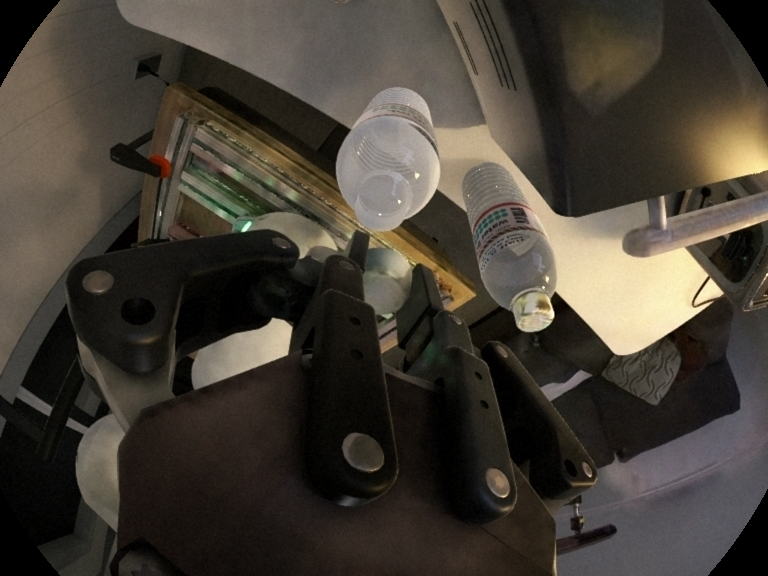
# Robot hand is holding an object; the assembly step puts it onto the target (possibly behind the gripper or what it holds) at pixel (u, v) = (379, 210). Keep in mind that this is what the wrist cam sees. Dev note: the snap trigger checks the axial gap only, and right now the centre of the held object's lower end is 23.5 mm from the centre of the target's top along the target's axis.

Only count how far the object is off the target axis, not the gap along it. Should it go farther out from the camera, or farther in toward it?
Farther in toward the camera, 17.1 mm.
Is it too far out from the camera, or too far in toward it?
Too far out from the camera, 17.1 mm.
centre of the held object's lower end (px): (381, 273)
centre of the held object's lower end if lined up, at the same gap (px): (374, 241)
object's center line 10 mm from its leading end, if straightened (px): (379, 289)
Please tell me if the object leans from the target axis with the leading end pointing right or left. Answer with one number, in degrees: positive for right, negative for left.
4
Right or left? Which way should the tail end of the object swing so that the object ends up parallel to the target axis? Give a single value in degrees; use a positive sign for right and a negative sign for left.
4
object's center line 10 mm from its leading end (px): (378, 287)
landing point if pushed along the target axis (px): (386, 240)
